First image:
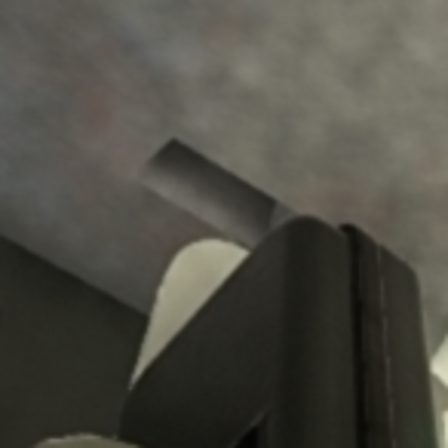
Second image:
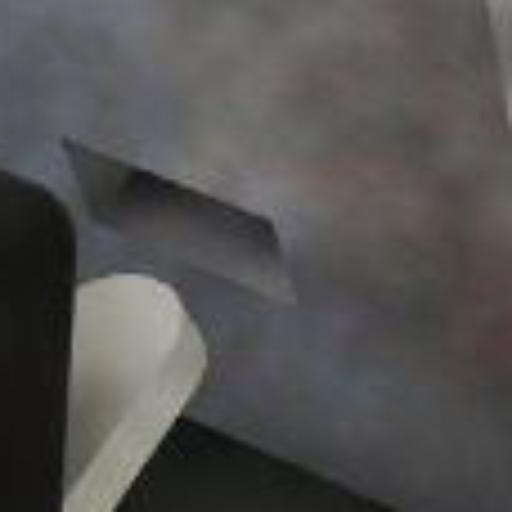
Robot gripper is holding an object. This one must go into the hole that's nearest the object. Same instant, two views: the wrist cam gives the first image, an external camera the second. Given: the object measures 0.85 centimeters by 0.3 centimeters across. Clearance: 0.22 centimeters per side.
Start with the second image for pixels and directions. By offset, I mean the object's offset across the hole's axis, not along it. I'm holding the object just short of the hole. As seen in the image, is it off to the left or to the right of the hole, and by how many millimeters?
To the right, 1 mm
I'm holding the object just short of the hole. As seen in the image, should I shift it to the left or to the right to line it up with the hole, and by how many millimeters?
To the left, 1 mm
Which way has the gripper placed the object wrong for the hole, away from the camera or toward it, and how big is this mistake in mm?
Toward the camera, 2 mm.
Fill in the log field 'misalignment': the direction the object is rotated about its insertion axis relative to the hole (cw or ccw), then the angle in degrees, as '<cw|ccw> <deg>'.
ccw 15
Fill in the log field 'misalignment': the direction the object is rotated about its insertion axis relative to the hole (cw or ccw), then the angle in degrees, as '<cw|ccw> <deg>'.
ccw 15
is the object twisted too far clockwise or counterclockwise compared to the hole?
counterclockwise
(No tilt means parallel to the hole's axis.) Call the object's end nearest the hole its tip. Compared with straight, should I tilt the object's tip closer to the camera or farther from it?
Closer to the camera.
